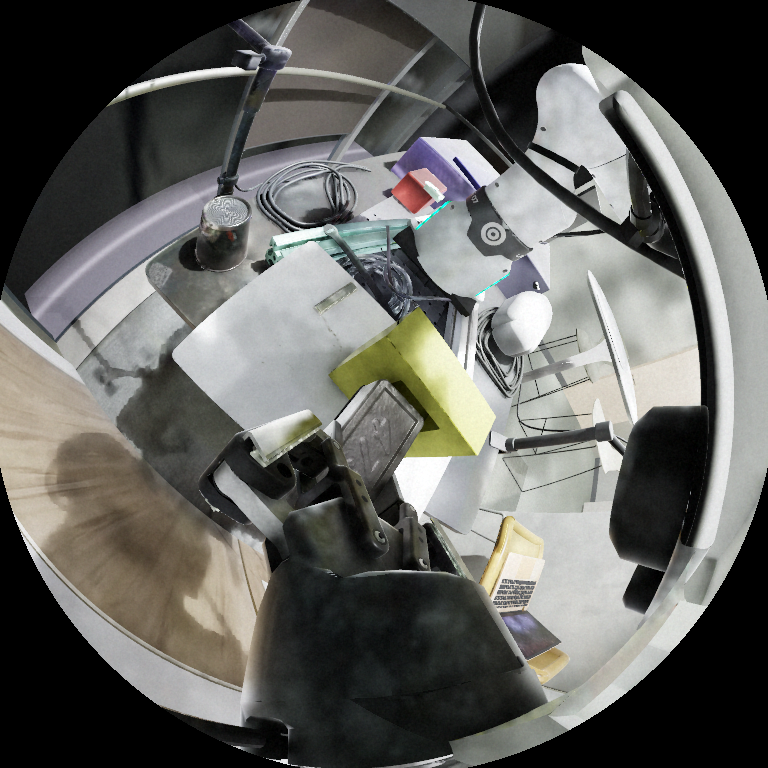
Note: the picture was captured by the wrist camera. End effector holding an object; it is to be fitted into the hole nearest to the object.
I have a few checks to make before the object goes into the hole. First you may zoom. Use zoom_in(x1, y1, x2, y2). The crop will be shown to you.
zoom_in(300, 300, 470, 470)
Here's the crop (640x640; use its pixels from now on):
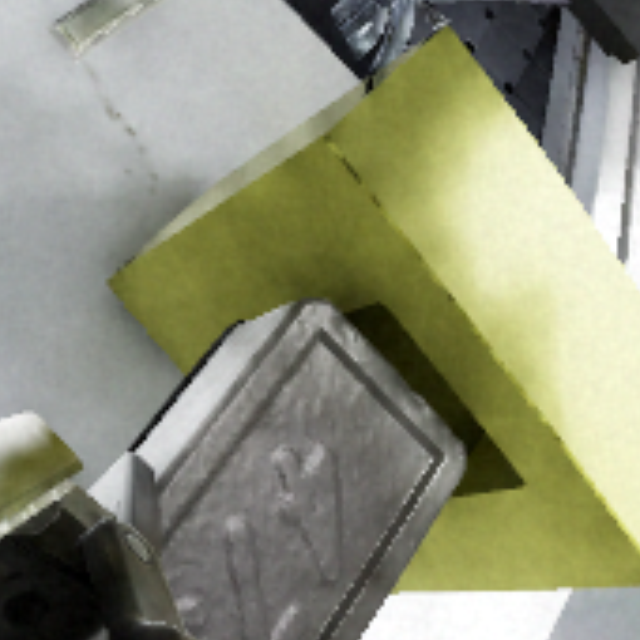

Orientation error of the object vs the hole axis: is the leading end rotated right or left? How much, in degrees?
4 degrees left

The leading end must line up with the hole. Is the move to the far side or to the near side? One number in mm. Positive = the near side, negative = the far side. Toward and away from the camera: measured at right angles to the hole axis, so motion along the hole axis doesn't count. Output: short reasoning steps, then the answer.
Leading end at [358, 377], hole at [411, 407]
Gap along the axis ≈ 3.8 mm
Pushed straight in, it lands at [368, 365]
Its miss has a component of 6.3 px to the near side
Scale that way ≈ 2.62 px/mm
Offset = 6.3 / 2.62 = 2.4 mm
So: -2.4

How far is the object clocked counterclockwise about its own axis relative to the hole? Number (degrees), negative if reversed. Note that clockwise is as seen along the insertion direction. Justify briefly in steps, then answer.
Across its leading end, its midline runs from [285, 302] to [427, 448]
Matched to the hole, that would run from [285, 302] to [427, 448]
So it's rolled about 0°
So: 0

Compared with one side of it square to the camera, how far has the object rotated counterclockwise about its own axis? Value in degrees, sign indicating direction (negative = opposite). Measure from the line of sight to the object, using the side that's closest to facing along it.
-22
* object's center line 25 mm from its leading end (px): [294, 469]
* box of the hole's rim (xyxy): [295, 296, 530, 500]
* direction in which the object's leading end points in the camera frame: [0.52, -0.69, 0.51]
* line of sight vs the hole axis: 57 degrees
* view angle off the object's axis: 61 degrees
